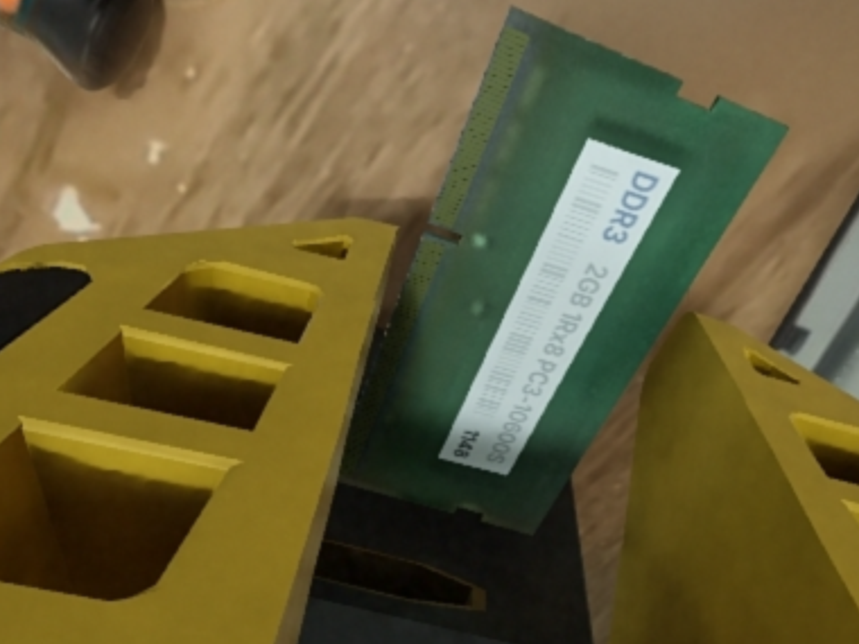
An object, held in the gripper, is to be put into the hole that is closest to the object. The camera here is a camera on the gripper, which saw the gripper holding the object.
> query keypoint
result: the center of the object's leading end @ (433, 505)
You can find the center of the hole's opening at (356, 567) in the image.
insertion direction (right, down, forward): [-0.35, 0.85, 0.40]
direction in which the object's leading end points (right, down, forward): [-0.37, 0.78, 0.51]
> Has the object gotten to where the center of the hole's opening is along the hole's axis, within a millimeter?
no
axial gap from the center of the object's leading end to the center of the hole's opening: 9.0 mm
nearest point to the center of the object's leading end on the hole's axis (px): (373, 520)
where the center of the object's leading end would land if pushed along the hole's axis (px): (415, 549)
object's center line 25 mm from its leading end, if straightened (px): (492, 366)
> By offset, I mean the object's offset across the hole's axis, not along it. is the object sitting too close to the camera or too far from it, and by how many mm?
too far from the camera, 6.9 mm
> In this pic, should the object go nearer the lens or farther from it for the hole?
Nearer
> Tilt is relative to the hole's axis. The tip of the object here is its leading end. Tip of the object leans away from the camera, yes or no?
Yes
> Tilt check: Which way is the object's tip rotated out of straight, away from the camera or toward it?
The tip is rotated 7° away from the camera.
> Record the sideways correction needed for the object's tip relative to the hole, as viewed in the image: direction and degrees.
Right, 3°
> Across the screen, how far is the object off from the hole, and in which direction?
7.0 mm to the right
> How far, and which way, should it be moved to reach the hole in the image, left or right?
7.0 mm left
